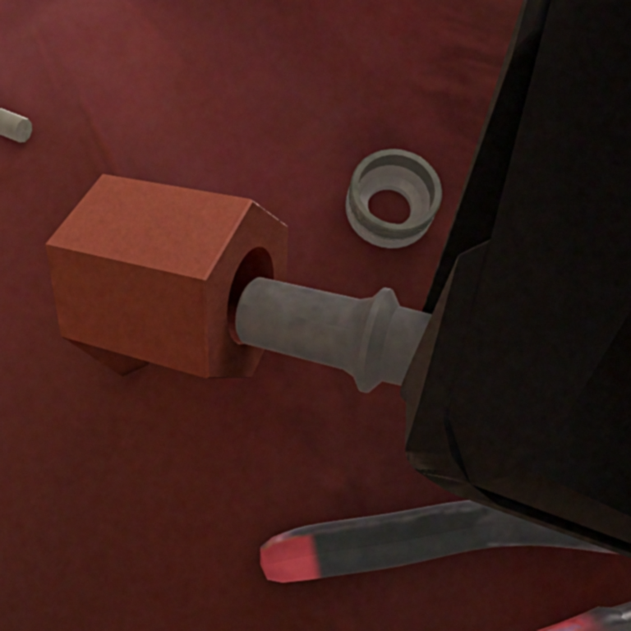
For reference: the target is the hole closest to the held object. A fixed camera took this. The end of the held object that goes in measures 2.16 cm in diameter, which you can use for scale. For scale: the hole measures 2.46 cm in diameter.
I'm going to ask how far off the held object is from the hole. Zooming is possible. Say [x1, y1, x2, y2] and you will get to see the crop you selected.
[190, 210, 470, 490]
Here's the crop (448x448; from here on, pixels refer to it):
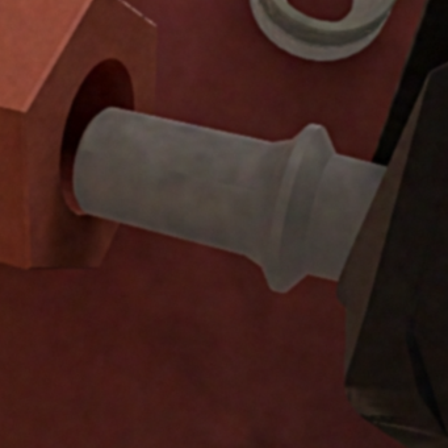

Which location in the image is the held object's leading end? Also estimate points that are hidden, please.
(96, 159)

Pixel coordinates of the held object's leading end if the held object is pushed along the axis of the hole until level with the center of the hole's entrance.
(84, 156)

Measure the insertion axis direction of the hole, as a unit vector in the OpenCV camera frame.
[-0.93, -0.22, 0.31]

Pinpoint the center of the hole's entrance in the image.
(99, 137)

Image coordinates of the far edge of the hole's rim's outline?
(129, 145)

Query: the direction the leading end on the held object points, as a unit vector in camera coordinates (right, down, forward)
[-0.93, -0.22, 0.30]

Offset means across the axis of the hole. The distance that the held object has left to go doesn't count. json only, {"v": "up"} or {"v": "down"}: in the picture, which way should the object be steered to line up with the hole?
{"v": "up"}

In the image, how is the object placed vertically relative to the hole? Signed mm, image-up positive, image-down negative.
-3 mm

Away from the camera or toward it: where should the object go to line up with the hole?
Away from it

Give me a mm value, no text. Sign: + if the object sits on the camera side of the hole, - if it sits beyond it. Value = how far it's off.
4

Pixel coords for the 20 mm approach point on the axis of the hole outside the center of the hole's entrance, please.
(220, 164)
